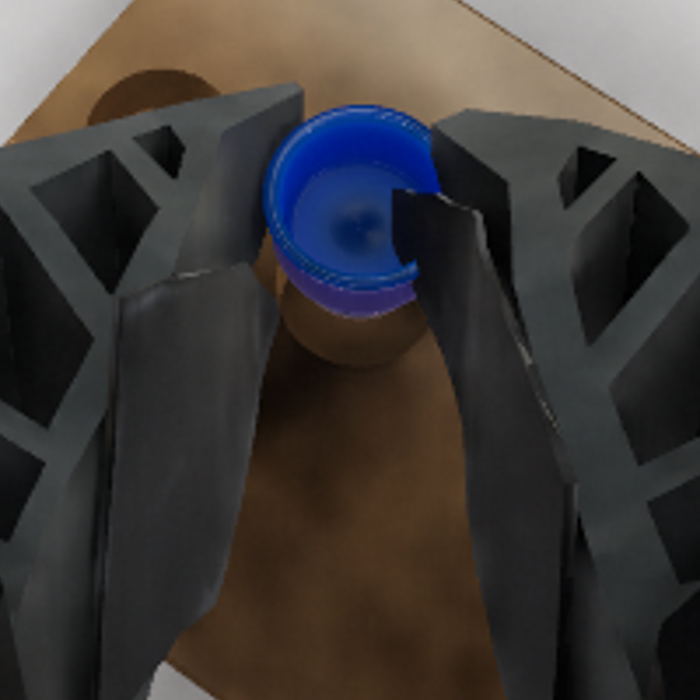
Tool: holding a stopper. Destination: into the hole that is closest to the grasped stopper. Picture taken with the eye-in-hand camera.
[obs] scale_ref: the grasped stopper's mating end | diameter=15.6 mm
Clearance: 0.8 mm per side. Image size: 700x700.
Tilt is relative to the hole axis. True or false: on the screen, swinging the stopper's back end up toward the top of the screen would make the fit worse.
True
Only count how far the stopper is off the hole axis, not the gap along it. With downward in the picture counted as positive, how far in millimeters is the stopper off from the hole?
+1.0 mm
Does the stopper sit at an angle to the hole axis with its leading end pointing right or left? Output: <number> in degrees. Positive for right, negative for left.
-1
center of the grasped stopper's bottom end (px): (358, 264)
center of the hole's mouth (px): (358, 286)
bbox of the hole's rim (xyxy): [276, 209, 440, 365]
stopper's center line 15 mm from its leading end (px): (362, 212)
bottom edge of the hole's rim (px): (356, 366)
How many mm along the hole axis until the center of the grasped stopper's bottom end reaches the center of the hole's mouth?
Unclear when looking along the axis: roughly 5 to 21 mm. A side view would help.
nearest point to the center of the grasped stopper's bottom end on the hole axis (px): (359, 254)
